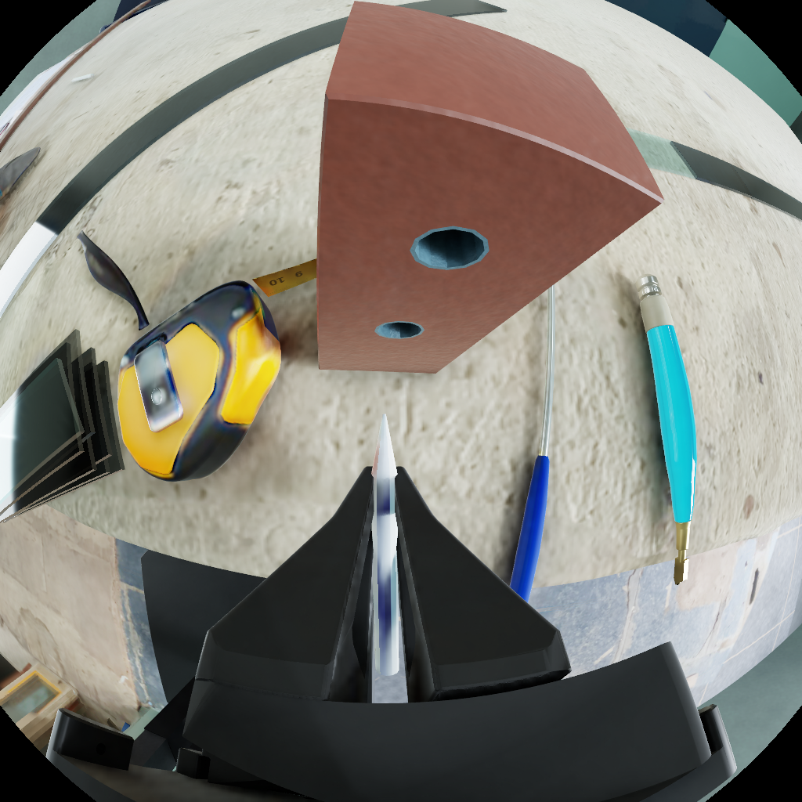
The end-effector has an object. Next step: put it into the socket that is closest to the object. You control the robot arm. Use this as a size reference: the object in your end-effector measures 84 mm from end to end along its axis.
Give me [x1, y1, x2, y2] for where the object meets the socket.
[250, 300, 490, 540]
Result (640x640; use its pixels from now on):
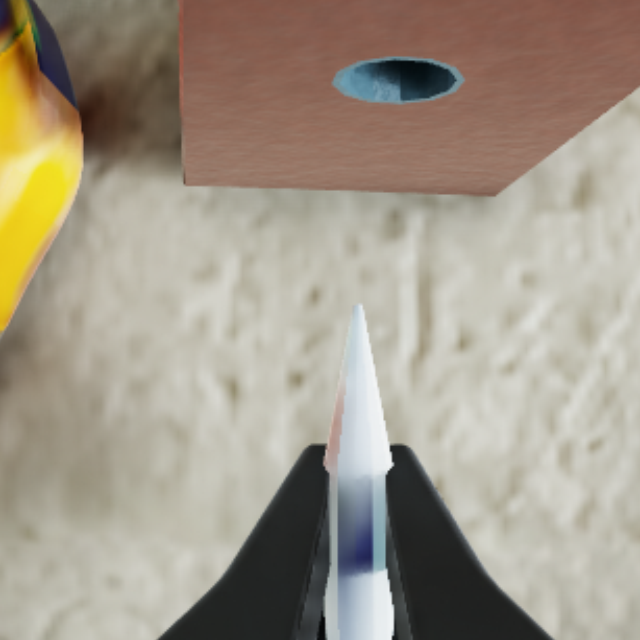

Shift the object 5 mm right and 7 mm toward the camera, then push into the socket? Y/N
Yes. It's already straight, so go ahead.
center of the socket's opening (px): (398, 81)
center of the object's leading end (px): (357, 304)
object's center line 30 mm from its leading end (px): (358, 575)
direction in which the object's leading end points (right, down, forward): [-0.01, -0.99, 0.16]
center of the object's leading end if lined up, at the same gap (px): (401, 295)
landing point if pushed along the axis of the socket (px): (356, 104)
